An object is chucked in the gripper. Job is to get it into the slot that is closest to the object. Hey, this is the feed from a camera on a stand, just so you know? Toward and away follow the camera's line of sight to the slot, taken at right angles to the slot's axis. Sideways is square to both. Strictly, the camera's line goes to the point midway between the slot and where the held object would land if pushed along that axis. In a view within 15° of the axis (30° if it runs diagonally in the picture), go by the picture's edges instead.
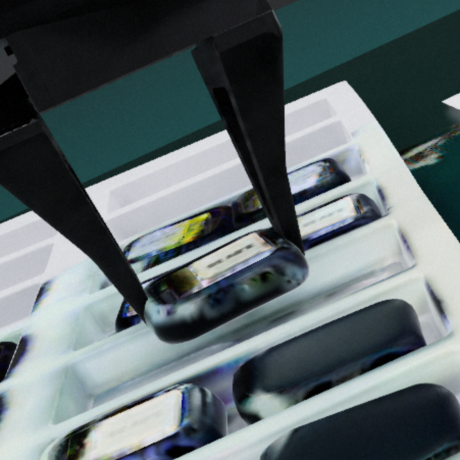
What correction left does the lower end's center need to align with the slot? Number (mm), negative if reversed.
1.3
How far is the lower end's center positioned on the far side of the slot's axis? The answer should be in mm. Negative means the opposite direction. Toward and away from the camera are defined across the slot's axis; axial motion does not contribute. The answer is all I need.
3.5
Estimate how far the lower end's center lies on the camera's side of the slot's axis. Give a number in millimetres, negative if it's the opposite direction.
-3.5
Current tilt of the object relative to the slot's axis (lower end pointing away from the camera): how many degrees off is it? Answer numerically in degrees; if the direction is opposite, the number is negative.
-1
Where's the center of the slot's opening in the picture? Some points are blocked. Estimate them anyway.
(233, 316)
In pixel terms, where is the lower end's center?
(231, 302)
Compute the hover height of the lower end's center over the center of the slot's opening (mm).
3.3
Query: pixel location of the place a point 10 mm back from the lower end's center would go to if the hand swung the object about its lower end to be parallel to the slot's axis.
(217, 274)
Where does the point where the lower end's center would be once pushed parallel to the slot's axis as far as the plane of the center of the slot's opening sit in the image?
(235, 311)
